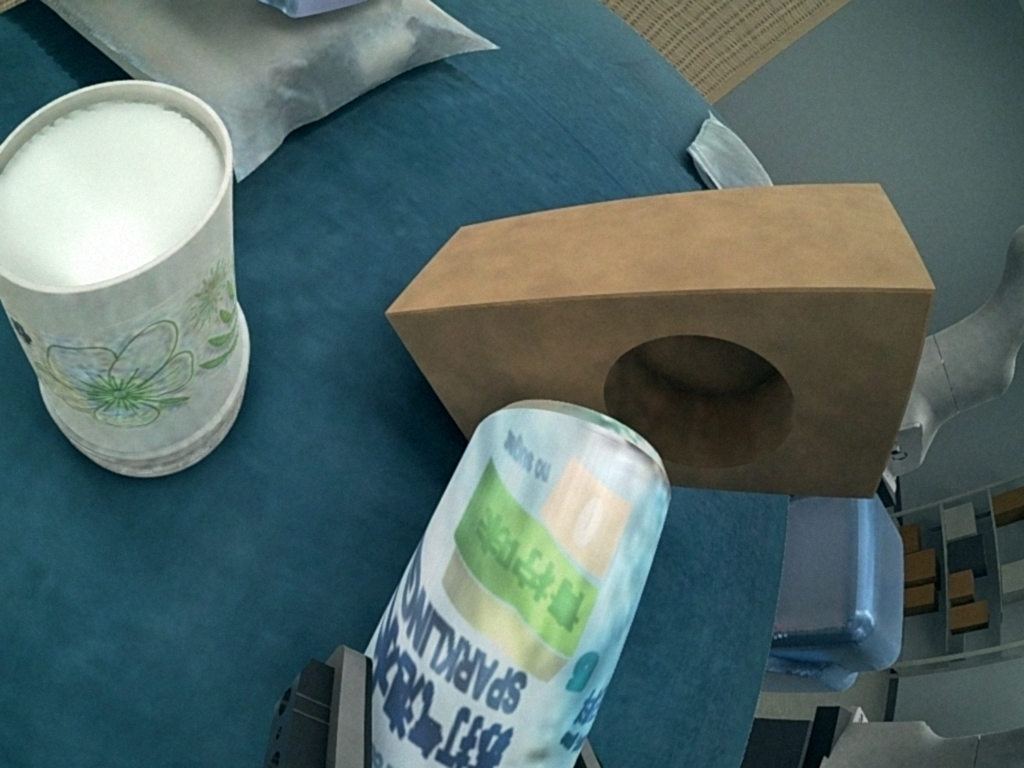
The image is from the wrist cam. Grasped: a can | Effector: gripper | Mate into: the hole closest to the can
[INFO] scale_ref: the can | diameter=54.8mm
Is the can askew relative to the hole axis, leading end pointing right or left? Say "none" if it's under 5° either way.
none

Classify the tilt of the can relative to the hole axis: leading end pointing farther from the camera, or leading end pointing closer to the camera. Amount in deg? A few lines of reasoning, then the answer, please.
If it were straight, the can would be seen about 58° from end-on
It's seen about 65° from end-on
Its back end leans 65 - 58 = 7° farther from the camera, so its leading end points closer to the camera
Answer: closer, 7°

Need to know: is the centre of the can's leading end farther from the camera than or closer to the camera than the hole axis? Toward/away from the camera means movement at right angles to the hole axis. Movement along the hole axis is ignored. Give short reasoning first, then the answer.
Leading end at (578,450), hole at (697,411)
Gap along the axis ≈ 18.7 mm
Pushed straight in, it lands at (597,400)
Its miss has a component of 15.4 px farther from the camera
Scale that way ≈ 2.24 px/mm
Offset = 15.4 / 2.24 = 6.9 mm
Answer: farther

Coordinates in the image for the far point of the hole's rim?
(675,463)

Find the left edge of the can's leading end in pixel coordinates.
(497,424)

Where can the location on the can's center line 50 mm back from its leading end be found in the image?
(507,625)

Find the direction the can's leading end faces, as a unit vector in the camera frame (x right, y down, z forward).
[0.39, -0.79, 0.48]
